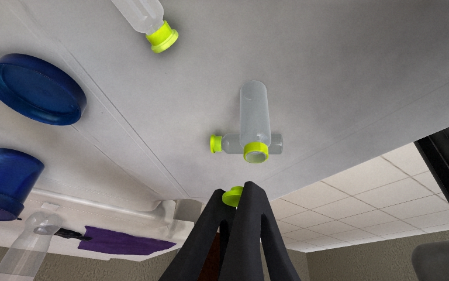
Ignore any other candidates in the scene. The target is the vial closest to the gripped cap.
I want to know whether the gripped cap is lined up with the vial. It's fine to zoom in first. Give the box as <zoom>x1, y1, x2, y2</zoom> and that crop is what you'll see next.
<zoom>200, 130, 300, 230</zoom>
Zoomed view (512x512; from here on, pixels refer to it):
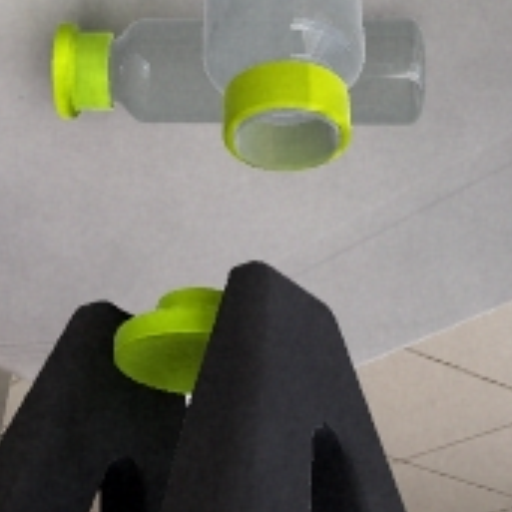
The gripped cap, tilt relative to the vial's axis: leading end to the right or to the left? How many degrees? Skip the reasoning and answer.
right, 1 degree
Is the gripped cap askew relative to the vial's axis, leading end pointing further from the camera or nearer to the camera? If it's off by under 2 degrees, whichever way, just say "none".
none
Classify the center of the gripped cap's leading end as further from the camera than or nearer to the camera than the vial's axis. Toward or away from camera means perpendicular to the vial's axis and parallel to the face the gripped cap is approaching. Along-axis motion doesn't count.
further
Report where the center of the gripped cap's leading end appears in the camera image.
(203, 305)
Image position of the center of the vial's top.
(286, 140)
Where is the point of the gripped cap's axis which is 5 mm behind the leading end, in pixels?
(202, 352)
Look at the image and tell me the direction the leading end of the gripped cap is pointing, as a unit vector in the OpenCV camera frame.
[0.08, -0.81, 0.59]
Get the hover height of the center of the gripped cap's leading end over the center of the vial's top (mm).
18.9 mm
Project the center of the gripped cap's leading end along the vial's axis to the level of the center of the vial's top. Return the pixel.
(206, 150)
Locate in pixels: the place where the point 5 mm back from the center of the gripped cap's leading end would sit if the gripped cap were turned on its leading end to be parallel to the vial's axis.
(203, 352)
